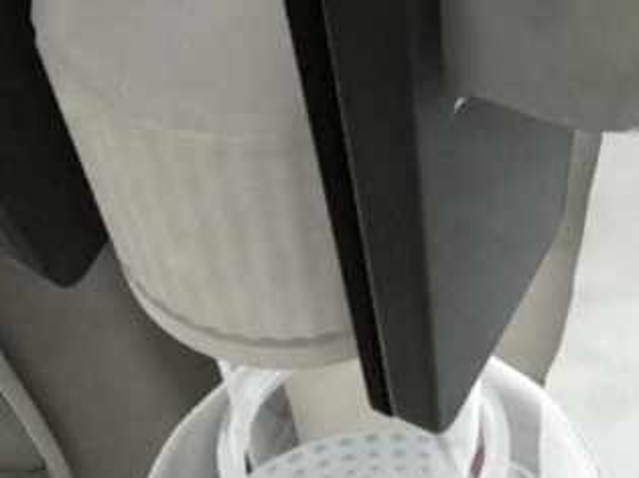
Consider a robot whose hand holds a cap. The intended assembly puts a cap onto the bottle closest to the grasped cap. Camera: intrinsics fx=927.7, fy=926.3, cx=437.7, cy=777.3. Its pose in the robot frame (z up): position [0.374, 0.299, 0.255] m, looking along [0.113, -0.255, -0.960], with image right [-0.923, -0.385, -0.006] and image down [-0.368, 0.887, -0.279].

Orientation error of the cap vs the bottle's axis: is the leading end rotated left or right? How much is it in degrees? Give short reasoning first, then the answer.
Leading end at (294, 224)
10 mm back along its center line: (272, 98)
If it were straight, that would be at (272, 99)
The difference has a component of 0.9 px right
At about 14.72 px/mm, that's 0.9 / 14.72 = 0.1 mm
Its top leans asin(0.1 / 10) = 1° that way, so its leading end points left
Answer: left, 1°
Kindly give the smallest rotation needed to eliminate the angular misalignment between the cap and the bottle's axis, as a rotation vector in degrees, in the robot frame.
[0, 0, 0]
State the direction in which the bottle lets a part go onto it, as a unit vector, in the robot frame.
[0.00, 0.00, -1.00]
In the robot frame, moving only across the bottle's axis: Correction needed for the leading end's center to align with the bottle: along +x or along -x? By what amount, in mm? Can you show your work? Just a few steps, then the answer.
Move right ≈ 3.0 mm, along [-0.85, -0.53, 0.00]
Move to the far side ≈ -5.7 mm, along [0.53, -0.85, 0.00]
x: 3.0 × -0.85 + -5.7 × 0.53 = -5.6 mm
Answer: -x, 5.6 mm
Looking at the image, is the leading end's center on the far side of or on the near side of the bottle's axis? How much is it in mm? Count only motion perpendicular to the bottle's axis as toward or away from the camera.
far side, 5.7 mm
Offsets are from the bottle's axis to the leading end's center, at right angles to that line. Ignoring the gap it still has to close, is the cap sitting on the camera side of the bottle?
No
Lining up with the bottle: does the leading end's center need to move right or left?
right
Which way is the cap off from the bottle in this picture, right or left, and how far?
Left, 3.0 mm
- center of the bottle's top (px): (347, 314)
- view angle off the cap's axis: 48°
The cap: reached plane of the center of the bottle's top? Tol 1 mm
no
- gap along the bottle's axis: 3.7 mm
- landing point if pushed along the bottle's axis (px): (301, 263)
